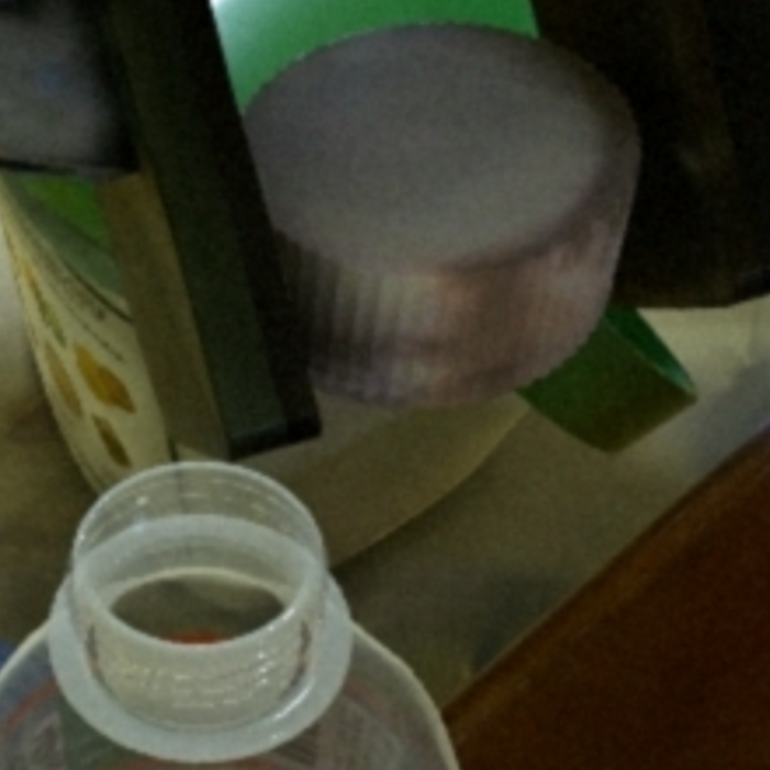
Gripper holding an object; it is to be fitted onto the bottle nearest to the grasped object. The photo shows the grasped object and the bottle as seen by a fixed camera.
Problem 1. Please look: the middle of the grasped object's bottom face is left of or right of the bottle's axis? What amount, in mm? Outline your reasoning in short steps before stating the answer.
Leading end at (409, 275), bottle at (195, 554)
Gap along the axis ≈ 34.0 mm
Pushed straight on, it lands at (374, 519)
Its miss has a component of 176.5 px right
Scale that way ≈ 10.32 px/mm
Offset = 176.5 / 10.32 = 17.1 mm
Answer: 17.1 mm right

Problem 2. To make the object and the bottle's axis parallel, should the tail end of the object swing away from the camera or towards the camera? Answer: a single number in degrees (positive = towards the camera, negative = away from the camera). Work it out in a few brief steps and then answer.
If it were straight, the object would be seen about 46° from end-on
It's seen about 45° from end-on
Its tail end leans 46 - 45 = 1° towards the camera, so its leading end points away from the camera
Answer: -1

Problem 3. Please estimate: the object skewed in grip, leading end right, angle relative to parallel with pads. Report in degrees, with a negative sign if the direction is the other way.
-1

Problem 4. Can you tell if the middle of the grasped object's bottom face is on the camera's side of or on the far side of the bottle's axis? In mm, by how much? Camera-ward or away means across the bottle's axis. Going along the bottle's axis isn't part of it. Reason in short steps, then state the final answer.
Leading end at (409, 275), bottle at (195, 554)
Gap along the axis ≈ 34.0 mm
Pushed straight on, it lands at (374, 519)
Its miss has a component of 44.8 px away from the camera
Scale that way ≈ 7.9 px/mm
Offset = 44.8 / 7.9 = 5.7 mm
Answer: 5.7 mm to the far side

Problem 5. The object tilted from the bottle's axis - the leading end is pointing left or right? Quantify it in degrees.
0°
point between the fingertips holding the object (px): (475, 374)
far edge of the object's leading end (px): (411, 152)
